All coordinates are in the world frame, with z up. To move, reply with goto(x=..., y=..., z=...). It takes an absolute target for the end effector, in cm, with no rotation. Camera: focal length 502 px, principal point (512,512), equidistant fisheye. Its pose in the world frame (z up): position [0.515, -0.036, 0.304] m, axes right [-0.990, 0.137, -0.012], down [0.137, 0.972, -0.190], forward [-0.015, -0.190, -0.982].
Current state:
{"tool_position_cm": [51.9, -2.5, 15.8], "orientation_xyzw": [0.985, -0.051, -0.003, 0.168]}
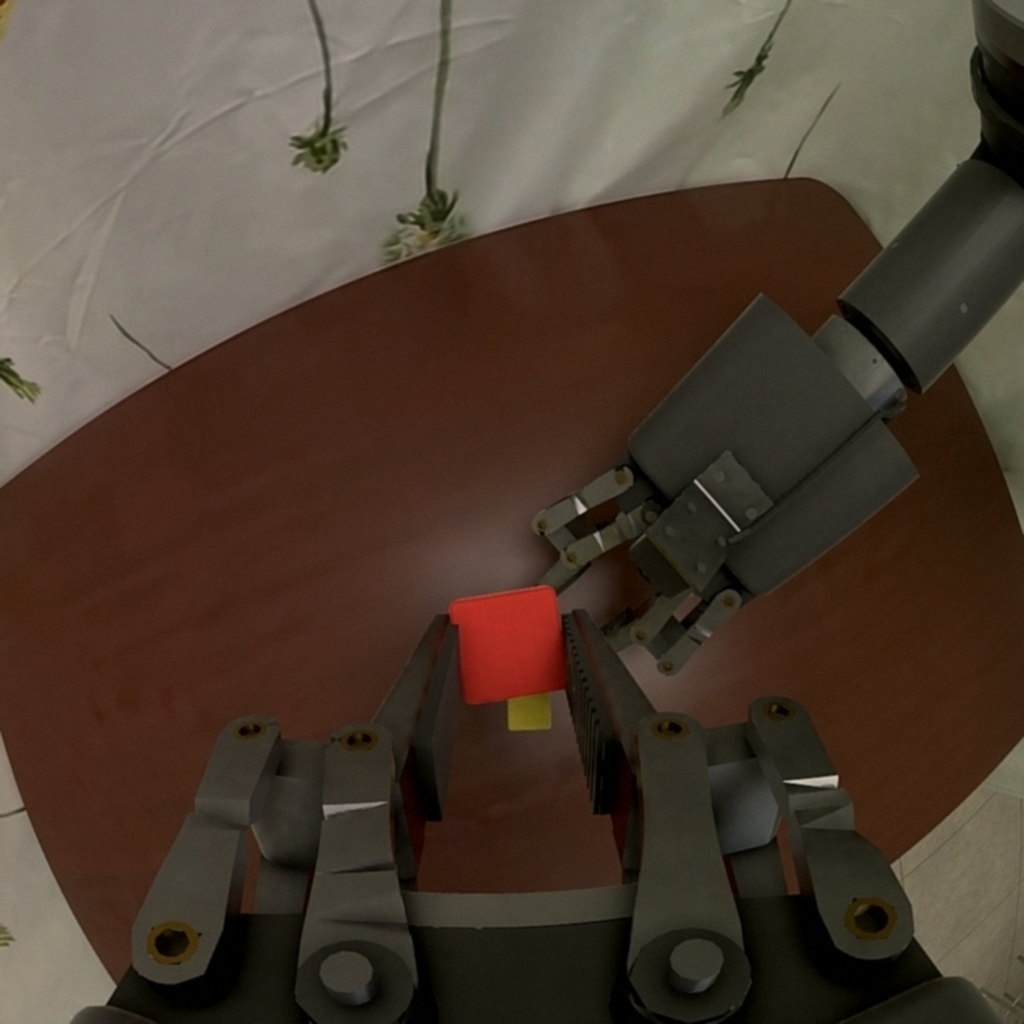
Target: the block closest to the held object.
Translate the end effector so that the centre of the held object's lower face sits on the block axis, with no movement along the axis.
goto(x=51.5, y=-0.9, z=15.8)

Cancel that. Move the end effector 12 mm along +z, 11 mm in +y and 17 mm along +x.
goto(x=53.6, y=-1.4, z=17.0)
